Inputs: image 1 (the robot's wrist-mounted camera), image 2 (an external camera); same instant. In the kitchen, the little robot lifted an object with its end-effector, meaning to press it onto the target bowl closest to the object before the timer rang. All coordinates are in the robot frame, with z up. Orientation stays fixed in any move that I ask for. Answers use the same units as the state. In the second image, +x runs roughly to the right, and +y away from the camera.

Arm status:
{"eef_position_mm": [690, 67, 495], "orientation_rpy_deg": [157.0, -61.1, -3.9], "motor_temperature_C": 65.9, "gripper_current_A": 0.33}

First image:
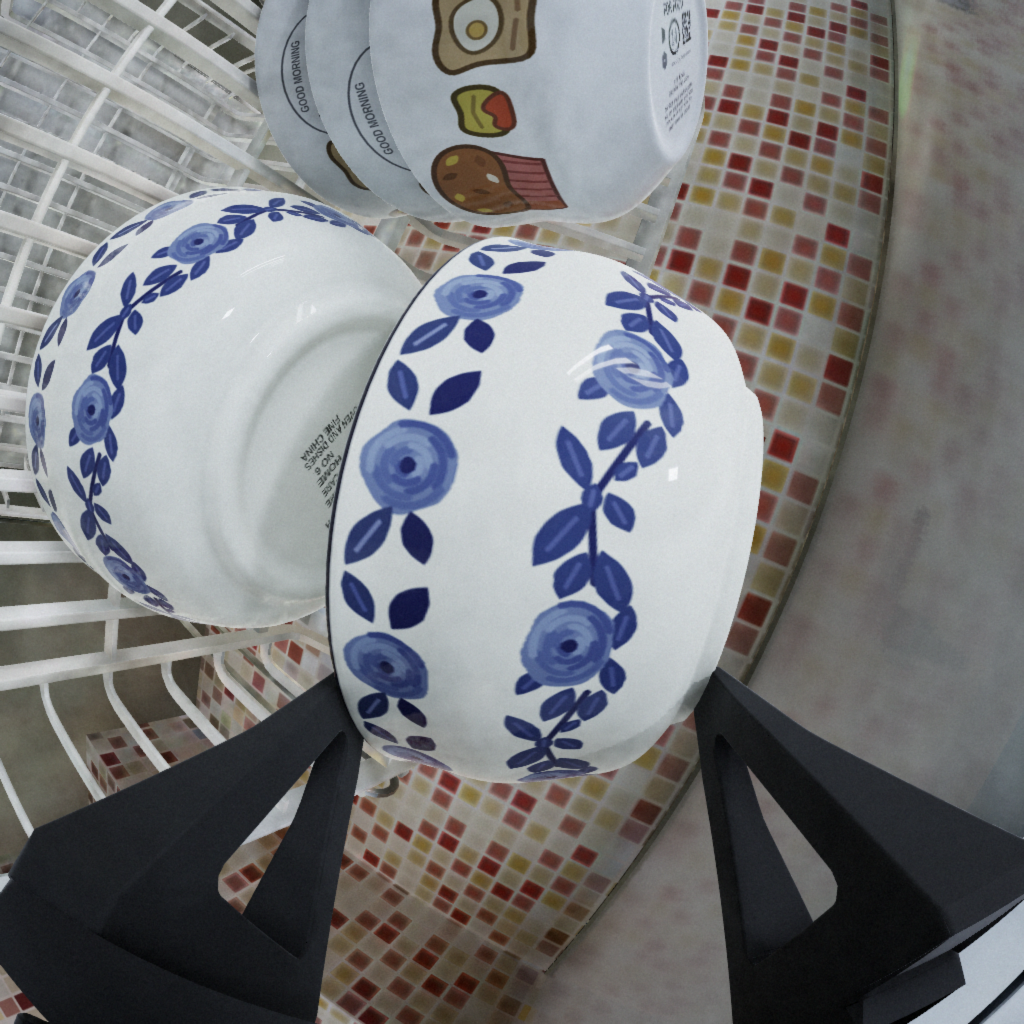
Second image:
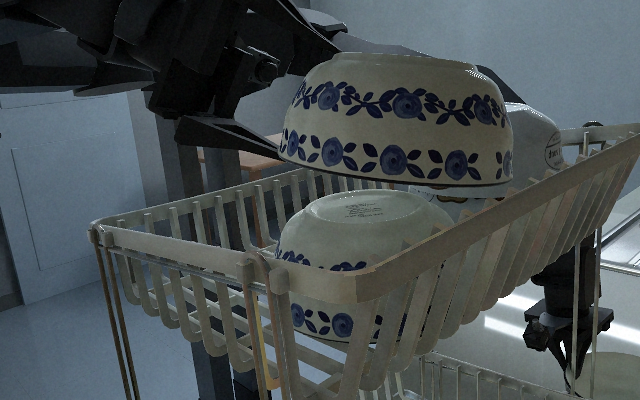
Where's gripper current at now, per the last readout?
0.33 A
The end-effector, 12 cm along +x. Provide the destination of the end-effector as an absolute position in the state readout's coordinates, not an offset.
[810, 67, 495]
